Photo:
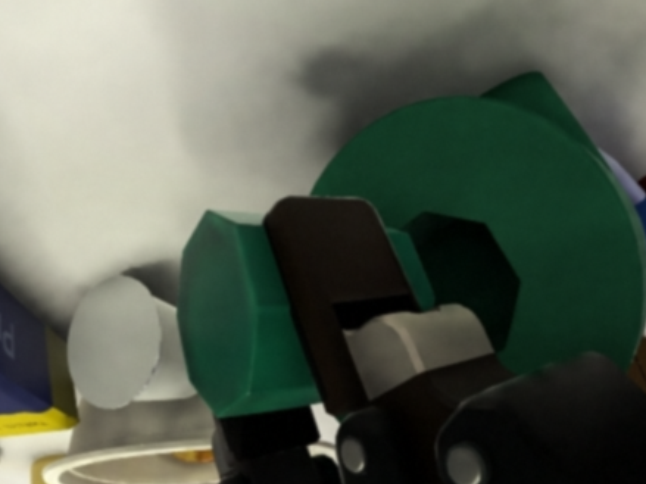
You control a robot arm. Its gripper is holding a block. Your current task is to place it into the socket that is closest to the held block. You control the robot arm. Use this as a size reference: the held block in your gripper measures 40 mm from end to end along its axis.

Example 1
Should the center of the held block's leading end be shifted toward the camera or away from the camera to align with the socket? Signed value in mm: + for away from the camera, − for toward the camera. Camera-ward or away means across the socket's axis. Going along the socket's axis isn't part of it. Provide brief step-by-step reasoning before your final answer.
Leading end at (372, 305), socket at (438, 294)
Gap along the axis ≈ 13.1 mm
Pushed straight in, it lands at (401, 300)
Its miss has a component of 37.0 px away from the camera
Scale that way ≈ 3.64 px/mm
Offset = 37.0 / 3.64 = 10.2 mm
So: -10.2
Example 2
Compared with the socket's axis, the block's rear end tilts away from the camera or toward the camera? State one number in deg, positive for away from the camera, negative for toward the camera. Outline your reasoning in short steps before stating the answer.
If it were straight, the block would be seen about 33° from end-on
It's seen about 51° from end-on
Its rear end leans 51 - 33 = 18° away from the camera, so its leading end points toward the camera
So: 18
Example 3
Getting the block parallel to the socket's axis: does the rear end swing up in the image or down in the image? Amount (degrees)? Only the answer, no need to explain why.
Down, 6°
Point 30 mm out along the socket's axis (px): (368, 308)
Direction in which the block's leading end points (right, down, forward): [0.83, 0.10, 0.55]
